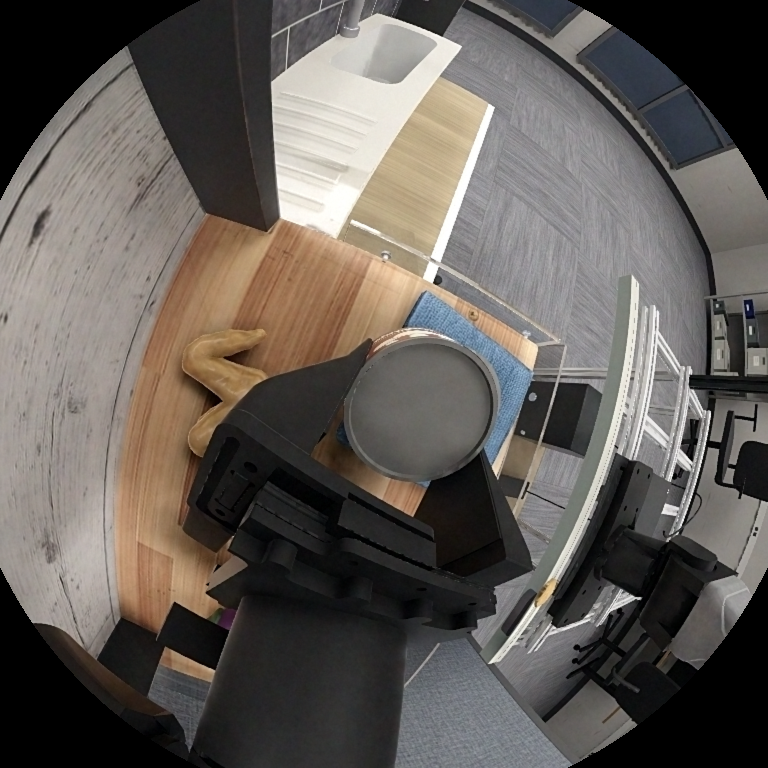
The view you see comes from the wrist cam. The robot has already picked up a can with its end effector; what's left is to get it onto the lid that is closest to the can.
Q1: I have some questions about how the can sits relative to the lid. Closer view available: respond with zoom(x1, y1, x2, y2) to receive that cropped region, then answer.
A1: zoom(240, 180, 580, 520)
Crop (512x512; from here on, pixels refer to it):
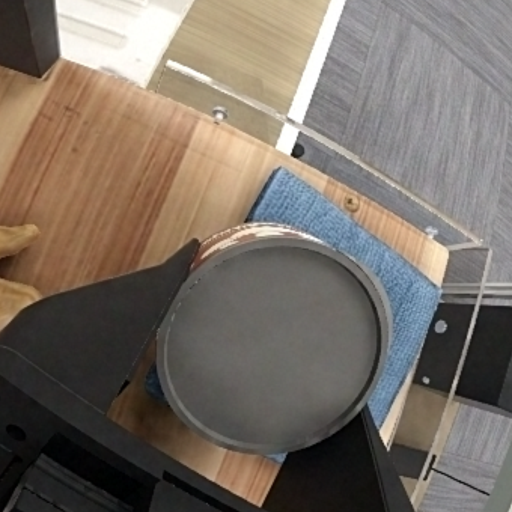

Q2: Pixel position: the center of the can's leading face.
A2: (260, 319)

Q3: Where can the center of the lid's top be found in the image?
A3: (331, 331)

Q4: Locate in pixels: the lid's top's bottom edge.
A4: (316, 410)

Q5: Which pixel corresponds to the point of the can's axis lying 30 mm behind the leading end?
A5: (277, 357)

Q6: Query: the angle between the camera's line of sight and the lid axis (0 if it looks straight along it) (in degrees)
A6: 31 deg

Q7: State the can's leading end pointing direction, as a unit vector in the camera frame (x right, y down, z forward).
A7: [-0.06, -0.31, 0.95]

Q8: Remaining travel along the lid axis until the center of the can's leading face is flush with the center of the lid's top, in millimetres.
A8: 12.9 mm

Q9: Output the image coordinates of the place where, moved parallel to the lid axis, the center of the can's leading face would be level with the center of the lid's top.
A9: (247, 317)

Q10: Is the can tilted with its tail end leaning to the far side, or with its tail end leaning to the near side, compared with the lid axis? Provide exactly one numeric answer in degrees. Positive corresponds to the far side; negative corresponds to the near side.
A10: -9

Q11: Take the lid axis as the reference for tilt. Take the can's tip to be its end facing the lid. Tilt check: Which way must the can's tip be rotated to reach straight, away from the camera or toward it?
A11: The tip must be rotated 9° toward the camera.

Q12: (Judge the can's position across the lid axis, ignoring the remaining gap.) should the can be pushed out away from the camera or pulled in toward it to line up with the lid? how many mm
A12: pushed out away from the camera, 35.5 mm

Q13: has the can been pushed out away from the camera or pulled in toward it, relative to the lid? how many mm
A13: pulled in toward the camera, 35.5 mm

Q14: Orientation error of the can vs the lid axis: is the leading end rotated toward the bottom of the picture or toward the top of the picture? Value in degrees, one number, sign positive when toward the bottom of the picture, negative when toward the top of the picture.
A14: -18

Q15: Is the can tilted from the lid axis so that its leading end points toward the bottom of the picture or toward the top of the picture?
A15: up
